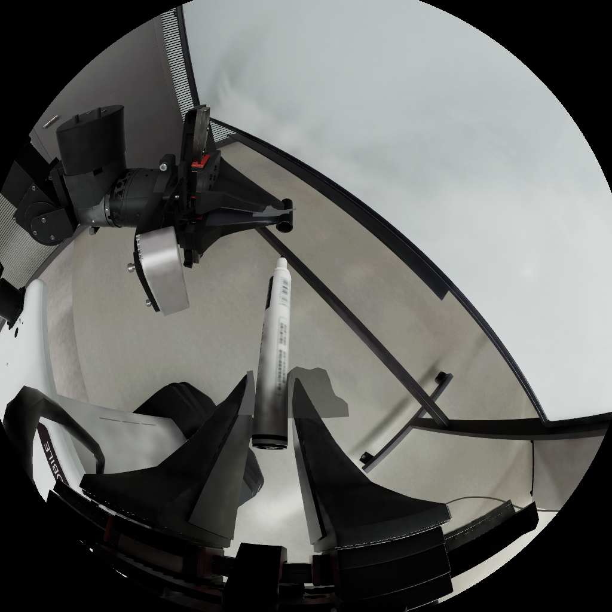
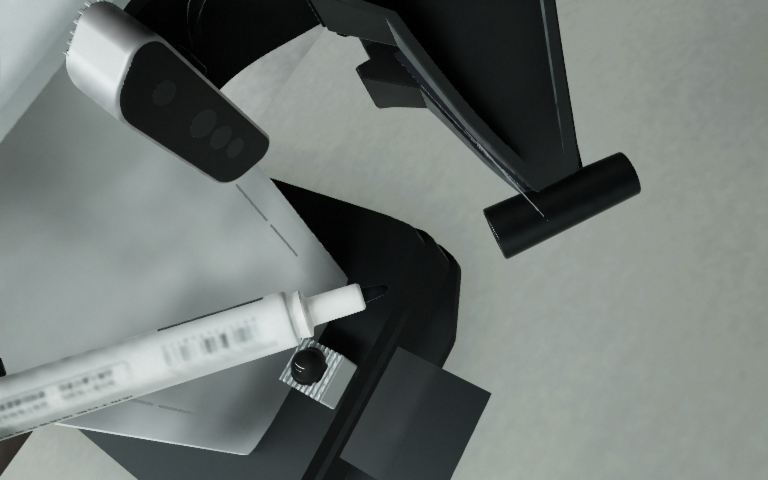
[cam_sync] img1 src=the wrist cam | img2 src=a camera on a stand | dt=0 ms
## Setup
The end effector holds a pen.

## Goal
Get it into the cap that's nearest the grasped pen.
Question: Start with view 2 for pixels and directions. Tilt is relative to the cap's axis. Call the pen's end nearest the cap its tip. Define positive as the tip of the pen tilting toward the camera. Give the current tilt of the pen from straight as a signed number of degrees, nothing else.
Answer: -12

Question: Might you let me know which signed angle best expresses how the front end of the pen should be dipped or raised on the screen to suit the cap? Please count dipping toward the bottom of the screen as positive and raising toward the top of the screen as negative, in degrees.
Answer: -8°

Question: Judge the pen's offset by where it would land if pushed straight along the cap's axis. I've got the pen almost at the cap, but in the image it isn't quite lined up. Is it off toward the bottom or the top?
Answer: bottom

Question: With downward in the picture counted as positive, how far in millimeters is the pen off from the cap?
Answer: +0.9 mm

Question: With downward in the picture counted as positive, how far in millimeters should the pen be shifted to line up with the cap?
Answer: -0.9 mm
